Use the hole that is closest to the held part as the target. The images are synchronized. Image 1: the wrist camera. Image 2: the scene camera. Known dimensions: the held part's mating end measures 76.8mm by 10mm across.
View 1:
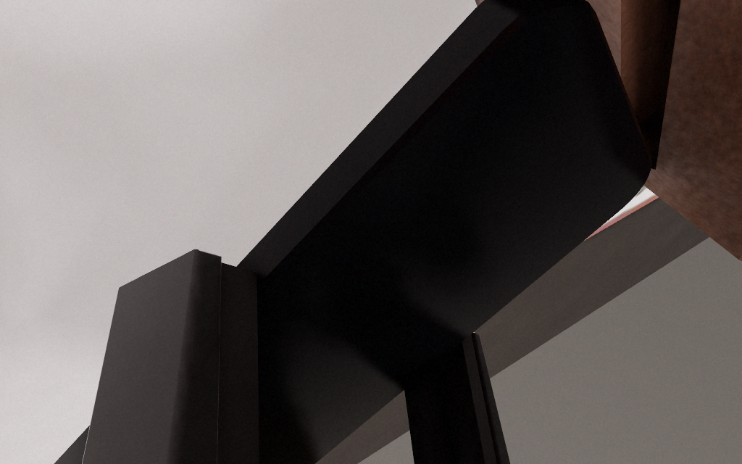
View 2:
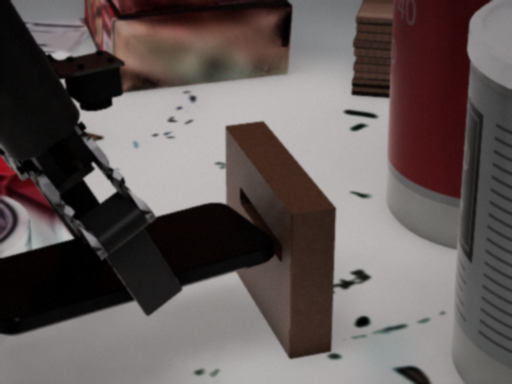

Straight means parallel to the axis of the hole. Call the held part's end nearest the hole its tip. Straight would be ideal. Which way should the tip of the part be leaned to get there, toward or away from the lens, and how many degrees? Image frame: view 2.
Toward the lens, 6.9°

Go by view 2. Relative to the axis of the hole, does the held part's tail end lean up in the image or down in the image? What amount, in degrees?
6.4° down

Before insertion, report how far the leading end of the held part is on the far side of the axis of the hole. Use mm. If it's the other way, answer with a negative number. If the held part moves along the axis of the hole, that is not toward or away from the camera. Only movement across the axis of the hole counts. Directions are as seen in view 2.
-1.4

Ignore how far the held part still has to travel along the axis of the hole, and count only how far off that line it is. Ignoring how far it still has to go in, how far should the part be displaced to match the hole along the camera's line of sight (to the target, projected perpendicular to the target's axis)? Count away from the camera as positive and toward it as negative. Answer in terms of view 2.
+1.4 mm

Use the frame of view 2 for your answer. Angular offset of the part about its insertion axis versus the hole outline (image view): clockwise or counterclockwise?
counterclockwise

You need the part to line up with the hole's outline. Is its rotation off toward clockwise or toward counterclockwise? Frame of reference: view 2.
It's off toward counterclockwise.
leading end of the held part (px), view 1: (615, 90)
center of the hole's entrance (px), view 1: (644, 64)
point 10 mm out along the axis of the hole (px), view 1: (601, 100)
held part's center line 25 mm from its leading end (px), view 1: (517, 180)
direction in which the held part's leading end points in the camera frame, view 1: [0.69, -0.67, -0.28]
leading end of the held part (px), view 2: (251, 227)
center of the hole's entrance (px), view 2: (260, 223)
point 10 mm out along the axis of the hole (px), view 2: (243, 226)
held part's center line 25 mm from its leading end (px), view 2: (211, 238)
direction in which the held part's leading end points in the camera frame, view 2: [0.89, -0.24, 0.39]
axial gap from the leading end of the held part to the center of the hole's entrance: 6.1 mm
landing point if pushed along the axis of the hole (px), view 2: (261, 226)
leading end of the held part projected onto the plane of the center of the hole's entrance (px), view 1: (641, 68)
